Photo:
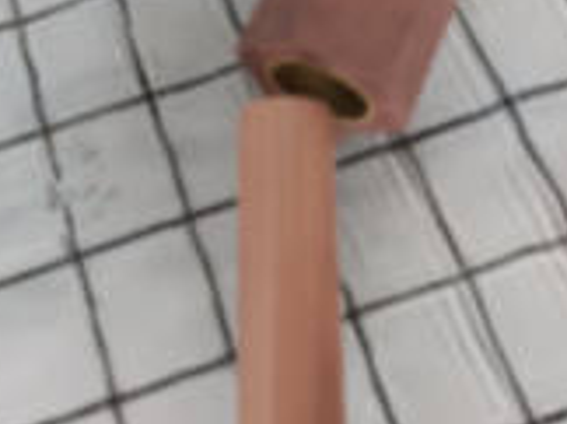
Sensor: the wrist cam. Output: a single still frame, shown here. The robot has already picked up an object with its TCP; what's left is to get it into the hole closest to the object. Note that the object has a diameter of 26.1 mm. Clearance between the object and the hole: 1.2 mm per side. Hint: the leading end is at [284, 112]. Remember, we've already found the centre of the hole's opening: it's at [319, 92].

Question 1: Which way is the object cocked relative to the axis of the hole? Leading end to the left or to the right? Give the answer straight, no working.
left

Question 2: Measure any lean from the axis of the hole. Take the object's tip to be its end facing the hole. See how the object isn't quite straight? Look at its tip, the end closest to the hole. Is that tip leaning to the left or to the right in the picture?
Left

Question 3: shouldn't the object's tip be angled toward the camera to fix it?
yes

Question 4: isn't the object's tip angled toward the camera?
no

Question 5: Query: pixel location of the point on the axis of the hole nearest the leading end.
[307, 118]

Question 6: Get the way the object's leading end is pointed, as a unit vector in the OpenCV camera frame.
[-0.02, -0.95, 0.32]

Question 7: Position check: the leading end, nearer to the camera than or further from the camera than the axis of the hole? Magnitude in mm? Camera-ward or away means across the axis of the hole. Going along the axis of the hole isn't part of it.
Unclear from this view: somewhere between 4.0 mm nearer and 7.0 mm further. I'd look again from closer, or from another side.

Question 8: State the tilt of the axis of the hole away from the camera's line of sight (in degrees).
68

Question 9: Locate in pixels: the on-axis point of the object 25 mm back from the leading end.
[286, 200]

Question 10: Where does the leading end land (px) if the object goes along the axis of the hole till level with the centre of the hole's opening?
[296, 87]

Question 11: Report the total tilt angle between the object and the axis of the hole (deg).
25
